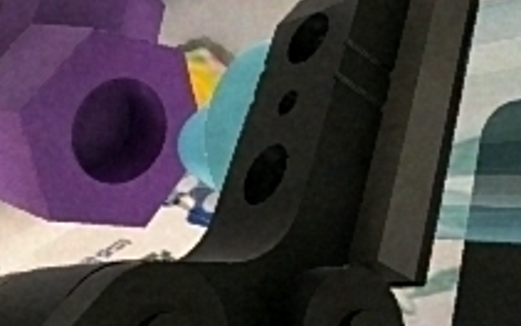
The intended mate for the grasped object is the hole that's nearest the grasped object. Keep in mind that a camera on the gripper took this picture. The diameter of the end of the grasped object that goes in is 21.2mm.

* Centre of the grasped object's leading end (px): [203, 145]
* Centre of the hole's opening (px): [121, 130]
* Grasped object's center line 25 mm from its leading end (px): [287, 137]
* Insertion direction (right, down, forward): [-0.69, 0.01, 0.72]
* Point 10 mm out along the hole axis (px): [146, 136]
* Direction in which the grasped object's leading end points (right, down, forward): [-0.65, 0.19, 0.73]
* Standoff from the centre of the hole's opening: 34.7 mm
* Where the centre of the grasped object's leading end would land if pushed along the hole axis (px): [108, 123]
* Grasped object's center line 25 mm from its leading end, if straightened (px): [293, 165]
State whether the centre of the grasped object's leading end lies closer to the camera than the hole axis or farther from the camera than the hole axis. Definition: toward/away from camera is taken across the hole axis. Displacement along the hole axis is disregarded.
Closer
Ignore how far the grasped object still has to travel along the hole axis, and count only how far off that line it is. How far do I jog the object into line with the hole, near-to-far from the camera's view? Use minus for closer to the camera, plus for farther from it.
+3.3 mm
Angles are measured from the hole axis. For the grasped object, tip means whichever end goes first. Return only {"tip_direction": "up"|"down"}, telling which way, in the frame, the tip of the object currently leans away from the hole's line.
{"tip_direction": "down"}
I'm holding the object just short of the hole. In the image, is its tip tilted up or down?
Down
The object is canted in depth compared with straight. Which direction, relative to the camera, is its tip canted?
Away from the camera
